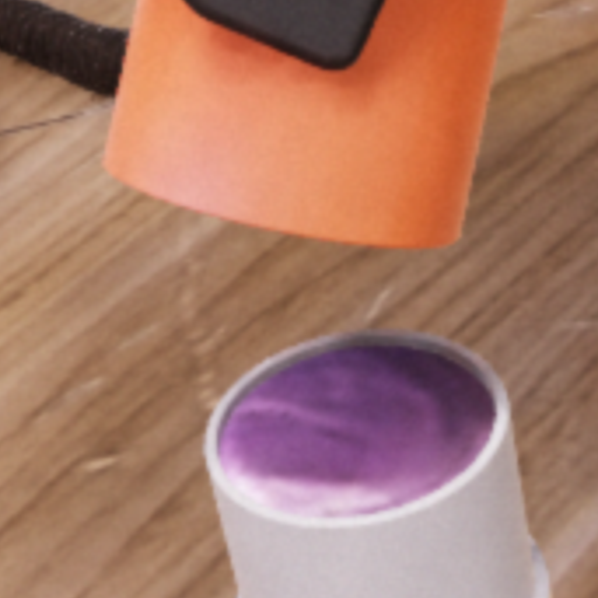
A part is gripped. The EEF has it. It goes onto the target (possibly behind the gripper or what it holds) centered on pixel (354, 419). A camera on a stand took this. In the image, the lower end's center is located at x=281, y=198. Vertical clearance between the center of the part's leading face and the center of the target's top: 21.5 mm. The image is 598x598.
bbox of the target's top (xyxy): [203, 327, 508, 524]
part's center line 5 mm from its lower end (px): x=295, y=133
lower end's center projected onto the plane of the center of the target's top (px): x=328, y=424
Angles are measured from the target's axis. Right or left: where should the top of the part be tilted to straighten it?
left
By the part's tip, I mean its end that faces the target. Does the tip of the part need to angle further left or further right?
Further right
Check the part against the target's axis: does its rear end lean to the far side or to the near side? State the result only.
far side
